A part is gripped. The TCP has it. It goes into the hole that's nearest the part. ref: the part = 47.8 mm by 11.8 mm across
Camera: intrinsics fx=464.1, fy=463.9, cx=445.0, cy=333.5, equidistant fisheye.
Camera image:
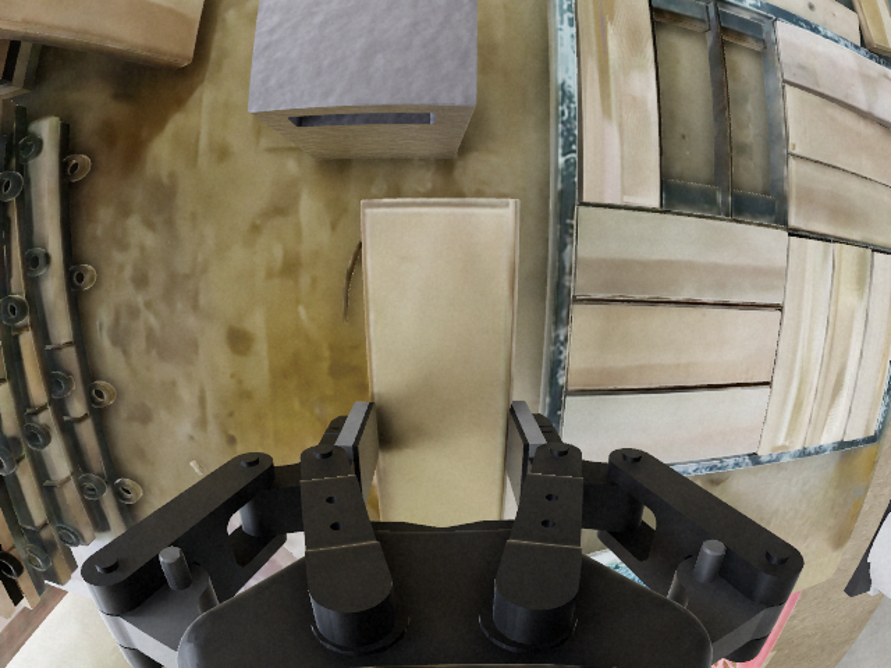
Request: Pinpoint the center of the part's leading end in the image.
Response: (439, 198)

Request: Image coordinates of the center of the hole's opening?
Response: (362, 119)

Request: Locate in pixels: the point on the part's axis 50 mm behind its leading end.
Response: (439, 355)

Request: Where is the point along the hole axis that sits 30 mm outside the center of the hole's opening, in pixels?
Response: (360, 201)

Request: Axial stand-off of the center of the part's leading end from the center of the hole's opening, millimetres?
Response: 31.0 mm

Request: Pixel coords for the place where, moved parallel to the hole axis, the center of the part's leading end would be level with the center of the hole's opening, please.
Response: (440, 100)

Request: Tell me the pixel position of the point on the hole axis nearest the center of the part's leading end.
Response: (360, 203)

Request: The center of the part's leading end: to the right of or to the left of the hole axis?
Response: right

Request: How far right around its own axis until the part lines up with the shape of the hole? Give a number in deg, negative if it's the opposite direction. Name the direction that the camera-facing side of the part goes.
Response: +18

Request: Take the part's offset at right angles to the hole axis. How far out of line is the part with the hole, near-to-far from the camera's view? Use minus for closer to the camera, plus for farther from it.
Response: -24.5 mm

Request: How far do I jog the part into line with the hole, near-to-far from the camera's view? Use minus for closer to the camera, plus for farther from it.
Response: +24.5 mm

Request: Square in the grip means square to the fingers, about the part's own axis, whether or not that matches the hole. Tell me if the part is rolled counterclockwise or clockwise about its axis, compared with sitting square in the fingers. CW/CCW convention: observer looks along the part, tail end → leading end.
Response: counterclockwise

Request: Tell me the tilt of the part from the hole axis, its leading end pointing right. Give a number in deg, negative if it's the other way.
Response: -2

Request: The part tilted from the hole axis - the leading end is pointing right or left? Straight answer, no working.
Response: left
